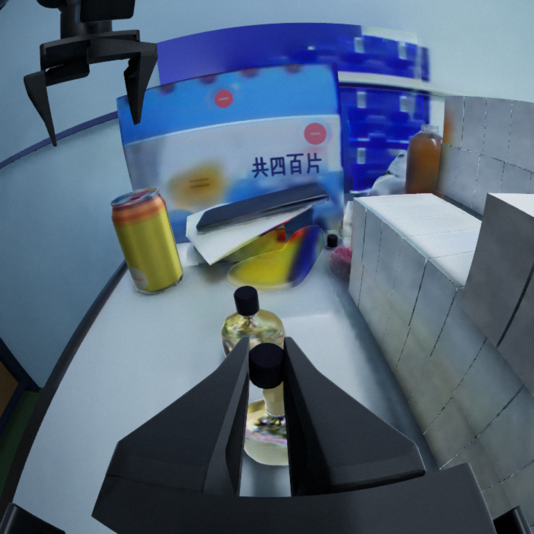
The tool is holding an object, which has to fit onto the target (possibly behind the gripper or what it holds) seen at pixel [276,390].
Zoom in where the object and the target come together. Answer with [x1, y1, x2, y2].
[230, 320, 330, 420]
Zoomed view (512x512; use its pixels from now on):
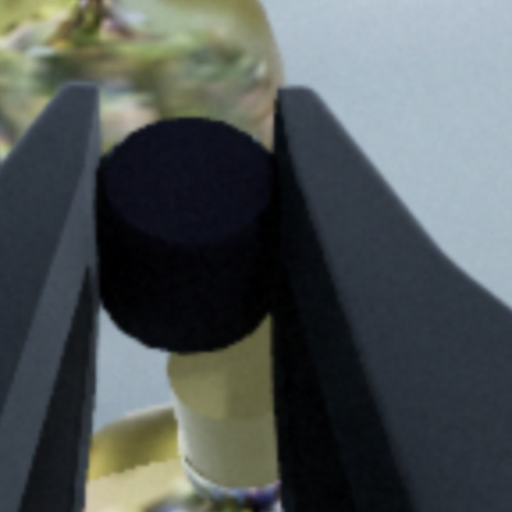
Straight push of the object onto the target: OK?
Not yet. Swing the object's top 6° to the left, pivoting on its bottom. Move the object 0.29 cm to the right and 0.62 cm toward the viewer. Then slide it straight on.
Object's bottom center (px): (187, 285)
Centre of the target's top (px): (235, 363)
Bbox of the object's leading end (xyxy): [97, 217, 278, 358]
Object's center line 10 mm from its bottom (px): (188, 210)
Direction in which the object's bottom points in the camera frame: [-0.01, 0.86, 0.51]
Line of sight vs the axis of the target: 34°
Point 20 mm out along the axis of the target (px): (214, 215)
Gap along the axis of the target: 0.38 cm
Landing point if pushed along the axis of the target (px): (192, 310)
